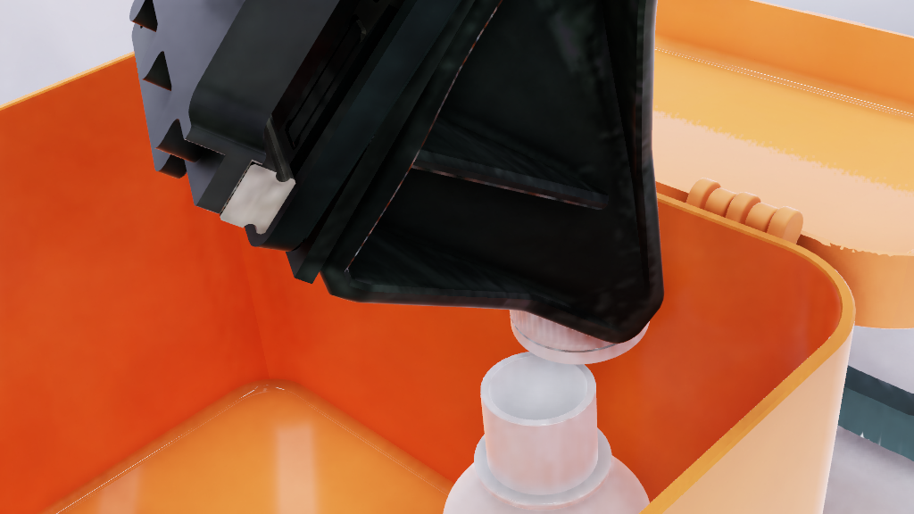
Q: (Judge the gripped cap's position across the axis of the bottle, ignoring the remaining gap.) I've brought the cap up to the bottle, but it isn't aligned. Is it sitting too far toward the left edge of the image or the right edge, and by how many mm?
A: The right edge, 9.1 mm

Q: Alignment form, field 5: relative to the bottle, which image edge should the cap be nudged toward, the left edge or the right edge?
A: Left edge

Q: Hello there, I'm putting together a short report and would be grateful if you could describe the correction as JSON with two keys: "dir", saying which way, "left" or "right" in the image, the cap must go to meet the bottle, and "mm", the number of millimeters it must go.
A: {"dir": "left", "mm": 9.1}

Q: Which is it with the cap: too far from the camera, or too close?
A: Too far from the camera, 12.9 mm.

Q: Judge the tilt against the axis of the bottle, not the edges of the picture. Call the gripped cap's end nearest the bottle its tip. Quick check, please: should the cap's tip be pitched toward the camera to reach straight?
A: Yes
